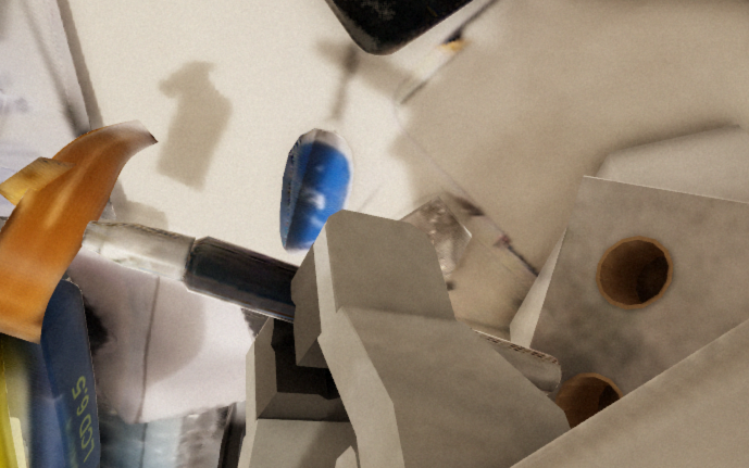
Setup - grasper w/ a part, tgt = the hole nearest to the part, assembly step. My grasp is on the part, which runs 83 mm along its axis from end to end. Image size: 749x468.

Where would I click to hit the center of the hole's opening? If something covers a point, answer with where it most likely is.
(588, 409)

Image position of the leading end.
(551, 377)

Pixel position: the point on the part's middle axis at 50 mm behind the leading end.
(301, 299)

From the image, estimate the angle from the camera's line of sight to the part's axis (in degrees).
53 degrees

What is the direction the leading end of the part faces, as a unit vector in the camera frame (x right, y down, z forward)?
[0.90, 0.33, 0.30]

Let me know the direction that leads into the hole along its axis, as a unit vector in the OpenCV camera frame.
[0.71, 0.19, 0.68]

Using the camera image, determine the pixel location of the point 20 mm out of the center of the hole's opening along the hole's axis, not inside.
(531, 411)

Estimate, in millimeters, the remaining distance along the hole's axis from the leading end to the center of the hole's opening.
6 mm

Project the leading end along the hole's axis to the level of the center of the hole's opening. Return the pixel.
(568, 377)

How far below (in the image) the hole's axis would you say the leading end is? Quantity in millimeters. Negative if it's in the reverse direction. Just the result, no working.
-6

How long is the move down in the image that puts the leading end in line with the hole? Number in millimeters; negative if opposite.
6

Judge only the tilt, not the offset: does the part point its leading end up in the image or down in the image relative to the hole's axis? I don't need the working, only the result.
Down

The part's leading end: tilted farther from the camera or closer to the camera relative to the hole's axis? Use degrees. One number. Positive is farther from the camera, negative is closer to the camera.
-22

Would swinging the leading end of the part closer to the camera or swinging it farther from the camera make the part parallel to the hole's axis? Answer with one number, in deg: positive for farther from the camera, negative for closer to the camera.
22

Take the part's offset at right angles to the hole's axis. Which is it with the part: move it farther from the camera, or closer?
Move it closer to the camera, 4 mm.

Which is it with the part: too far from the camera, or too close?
Too far from the camera, 4 mm.
